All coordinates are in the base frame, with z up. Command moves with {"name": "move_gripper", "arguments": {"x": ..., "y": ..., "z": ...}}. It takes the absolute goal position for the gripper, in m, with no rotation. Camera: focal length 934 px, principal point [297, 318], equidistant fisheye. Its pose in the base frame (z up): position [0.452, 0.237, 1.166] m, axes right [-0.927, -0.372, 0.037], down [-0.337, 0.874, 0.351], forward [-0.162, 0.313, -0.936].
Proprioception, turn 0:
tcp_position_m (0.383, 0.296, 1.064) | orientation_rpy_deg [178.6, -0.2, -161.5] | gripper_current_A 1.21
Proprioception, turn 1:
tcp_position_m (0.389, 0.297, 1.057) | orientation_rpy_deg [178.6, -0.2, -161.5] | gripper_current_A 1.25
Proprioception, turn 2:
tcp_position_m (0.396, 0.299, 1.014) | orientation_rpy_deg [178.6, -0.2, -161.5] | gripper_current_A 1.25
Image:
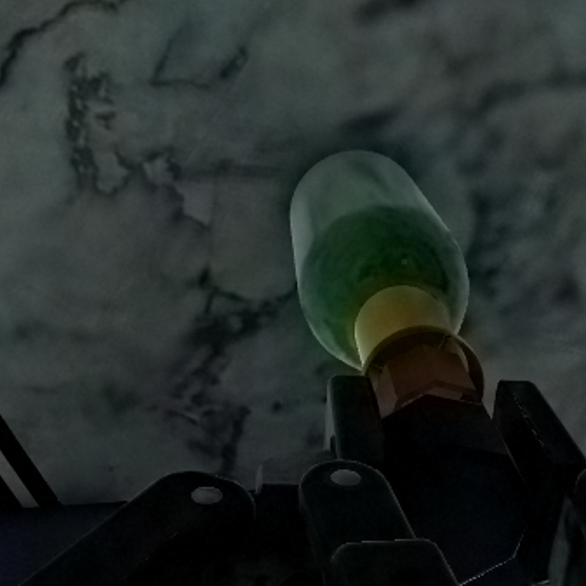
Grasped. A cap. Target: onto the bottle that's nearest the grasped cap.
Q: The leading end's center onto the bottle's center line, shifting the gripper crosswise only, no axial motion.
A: {"name": "move_gripper", "arguments": {"x": 0.390, "y": 0.301, "z": 1.014}}

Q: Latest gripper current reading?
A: 1.25 A

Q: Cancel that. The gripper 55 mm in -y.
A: {"name": "move_gripper", "arguments": {"x": 0.396, "y": 0.244, "z": 1.014}}
